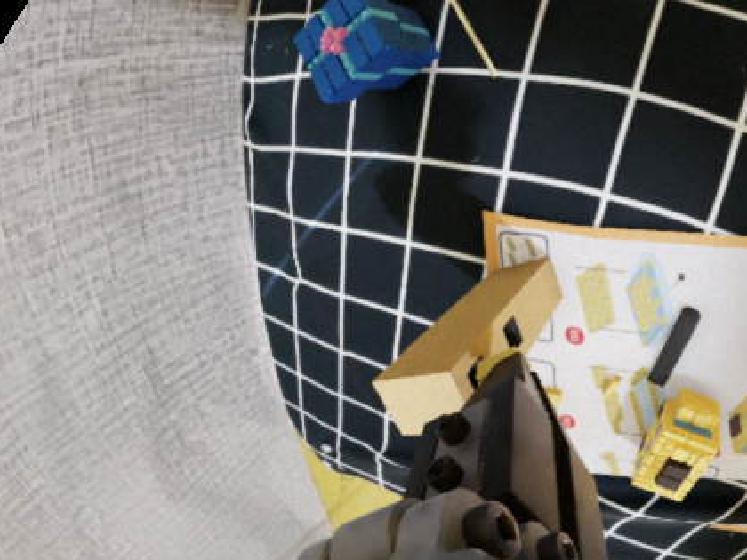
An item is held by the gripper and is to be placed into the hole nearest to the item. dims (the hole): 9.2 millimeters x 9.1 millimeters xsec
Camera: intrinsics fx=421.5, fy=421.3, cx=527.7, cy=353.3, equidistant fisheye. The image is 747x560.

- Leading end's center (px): x=485, y=381
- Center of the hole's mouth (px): x=480, y=378
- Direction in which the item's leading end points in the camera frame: [-0.85, 0.36, 0.37]
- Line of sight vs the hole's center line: 57°
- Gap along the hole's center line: 3.2 mm
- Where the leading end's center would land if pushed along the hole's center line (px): x=475, y=382
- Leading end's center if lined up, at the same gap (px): x=490, y=377
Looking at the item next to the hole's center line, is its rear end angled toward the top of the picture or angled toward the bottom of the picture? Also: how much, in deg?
14° up
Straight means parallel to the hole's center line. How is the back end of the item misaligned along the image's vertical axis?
Tilted up
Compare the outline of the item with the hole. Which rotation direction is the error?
Counterclockwise
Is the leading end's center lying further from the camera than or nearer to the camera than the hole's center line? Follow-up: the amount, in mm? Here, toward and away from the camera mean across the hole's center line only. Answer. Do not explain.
3.1 mm nearer
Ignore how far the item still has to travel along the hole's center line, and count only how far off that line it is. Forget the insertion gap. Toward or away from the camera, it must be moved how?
Away from the camera
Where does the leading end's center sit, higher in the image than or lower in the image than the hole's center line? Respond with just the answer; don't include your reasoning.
Lower
